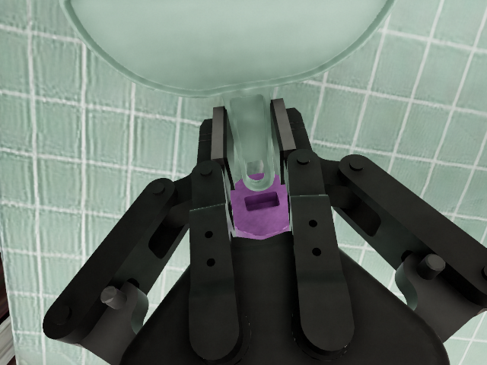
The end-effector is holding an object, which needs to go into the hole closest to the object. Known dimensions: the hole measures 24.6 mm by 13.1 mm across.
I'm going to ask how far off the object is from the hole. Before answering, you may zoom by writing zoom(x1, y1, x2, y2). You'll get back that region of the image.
zoom(210, 110, 340, 240)
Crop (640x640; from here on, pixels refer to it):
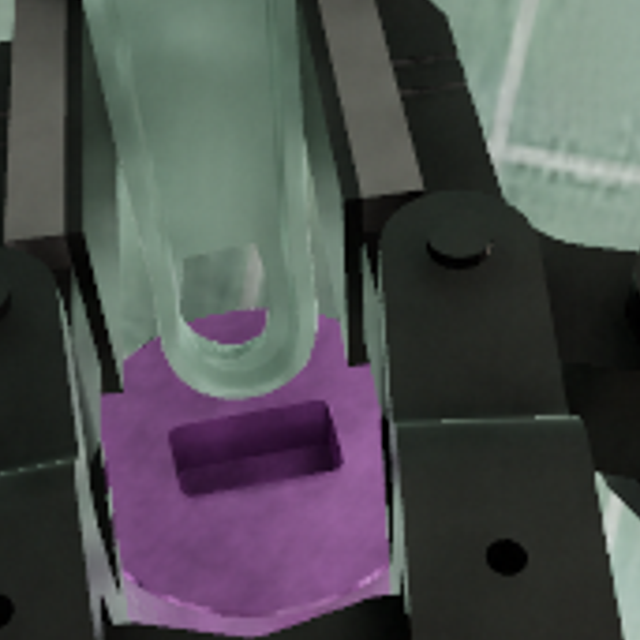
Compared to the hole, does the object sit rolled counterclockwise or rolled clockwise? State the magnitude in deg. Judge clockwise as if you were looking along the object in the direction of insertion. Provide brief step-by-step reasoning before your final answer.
Across its leading end, its midline runs from (209, 382) to (278, 373)
Matched to the hole, that would run from (209, 384) to (277, 371)
So it's rolled about 5° clockwise
=> 5 degrees clockwise
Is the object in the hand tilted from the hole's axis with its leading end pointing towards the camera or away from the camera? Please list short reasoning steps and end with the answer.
If it were straight, the object would be seen about 38° from end-on
It's seen about 36° from end-on
Its rear end leans 38 - 36 = 2° towards the camera, so its leading end points away from the camera
=> Away
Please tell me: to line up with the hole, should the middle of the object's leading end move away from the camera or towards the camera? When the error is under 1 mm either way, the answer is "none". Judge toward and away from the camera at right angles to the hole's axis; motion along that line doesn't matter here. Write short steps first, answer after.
Leading end at (243, 378), hole at (254, 447)
Gap along the axis ≈ 16.7 mm
Pushed straight in, it lands at (252, 447)
Its miss has a component of 0.3 px away from the camera
Scale that way ≈ 5.55 px/mm
Offset = 0.3 / 5.55 = 0.1 mm
=> none
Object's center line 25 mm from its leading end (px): (226, 261)
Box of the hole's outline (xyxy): [167, 397, 345, 499]
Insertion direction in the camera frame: [0.13, 0.63, 0.77]
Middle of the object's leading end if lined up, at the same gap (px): (245, 378)
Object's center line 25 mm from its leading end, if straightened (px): (227, 254)
